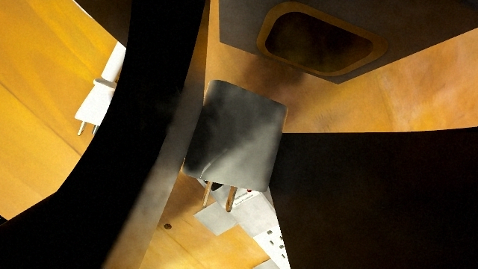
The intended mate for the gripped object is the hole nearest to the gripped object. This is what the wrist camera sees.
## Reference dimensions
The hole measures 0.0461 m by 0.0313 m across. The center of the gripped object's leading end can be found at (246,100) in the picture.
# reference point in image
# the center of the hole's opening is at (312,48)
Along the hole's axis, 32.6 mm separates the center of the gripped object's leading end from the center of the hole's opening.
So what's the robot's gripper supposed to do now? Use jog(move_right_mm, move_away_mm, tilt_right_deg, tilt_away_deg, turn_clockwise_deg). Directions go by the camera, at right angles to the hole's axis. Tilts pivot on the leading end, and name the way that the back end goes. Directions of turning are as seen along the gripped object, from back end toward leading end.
jog(25.2, -1.4, 0, 4, -8)
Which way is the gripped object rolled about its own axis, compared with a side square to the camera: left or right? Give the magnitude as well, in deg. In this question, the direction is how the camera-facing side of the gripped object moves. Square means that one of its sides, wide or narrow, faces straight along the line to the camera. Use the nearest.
Right, 14°
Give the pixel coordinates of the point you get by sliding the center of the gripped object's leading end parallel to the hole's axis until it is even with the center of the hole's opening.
(263,42)
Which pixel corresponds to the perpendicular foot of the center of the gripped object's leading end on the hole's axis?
(295,111)
